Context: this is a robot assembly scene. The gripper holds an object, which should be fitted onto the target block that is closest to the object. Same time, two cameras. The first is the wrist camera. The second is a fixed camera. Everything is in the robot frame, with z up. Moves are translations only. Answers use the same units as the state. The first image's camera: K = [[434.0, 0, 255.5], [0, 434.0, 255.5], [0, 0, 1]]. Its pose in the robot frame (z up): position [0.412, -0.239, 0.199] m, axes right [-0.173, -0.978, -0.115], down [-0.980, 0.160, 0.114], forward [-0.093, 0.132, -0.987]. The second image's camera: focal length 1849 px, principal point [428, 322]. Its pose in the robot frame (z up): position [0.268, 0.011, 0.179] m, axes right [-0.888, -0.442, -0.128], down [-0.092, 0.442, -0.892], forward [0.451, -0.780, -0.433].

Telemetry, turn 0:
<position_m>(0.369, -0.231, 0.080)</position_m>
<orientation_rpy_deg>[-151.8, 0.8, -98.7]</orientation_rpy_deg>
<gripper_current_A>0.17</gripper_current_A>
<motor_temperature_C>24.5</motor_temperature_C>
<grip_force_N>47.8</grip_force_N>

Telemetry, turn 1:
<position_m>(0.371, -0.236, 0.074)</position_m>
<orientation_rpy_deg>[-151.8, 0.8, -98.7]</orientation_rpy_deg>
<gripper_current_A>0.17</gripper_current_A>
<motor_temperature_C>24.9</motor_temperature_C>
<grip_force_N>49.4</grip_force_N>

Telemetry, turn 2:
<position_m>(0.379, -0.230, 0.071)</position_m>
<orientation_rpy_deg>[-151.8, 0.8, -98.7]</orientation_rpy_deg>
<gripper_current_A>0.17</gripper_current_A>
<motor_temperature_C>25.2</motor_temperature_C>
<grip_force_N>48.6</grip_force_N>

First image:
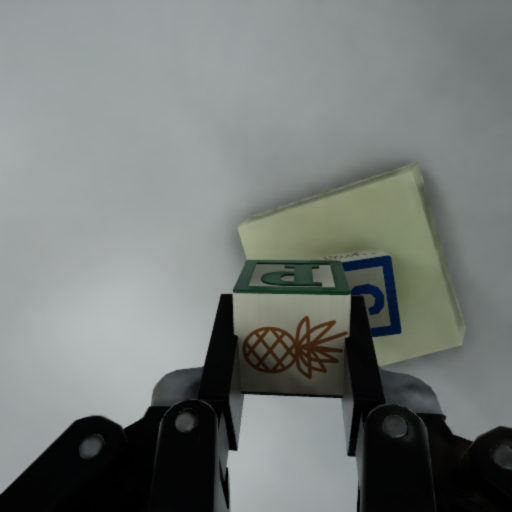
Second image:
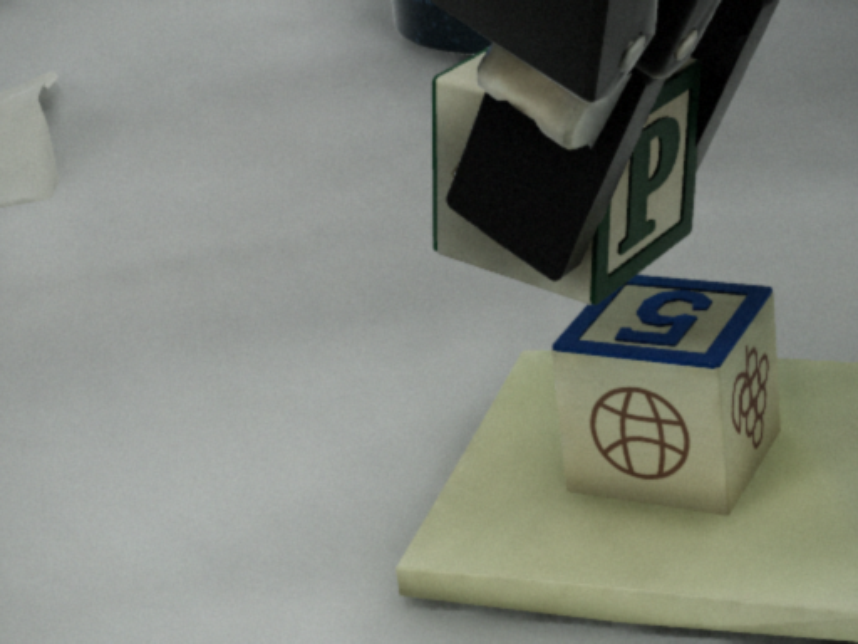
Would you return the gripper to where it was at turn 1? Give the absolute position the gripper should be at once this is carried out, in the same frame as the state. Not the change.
(0.371, -0.236, 0.074)
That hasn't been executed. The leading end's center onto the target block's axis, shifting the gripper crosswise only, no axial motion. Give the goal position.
(0.372, -0.252, 0.071)
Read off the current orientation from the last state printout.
[-151.8, 0.8, -98.7]
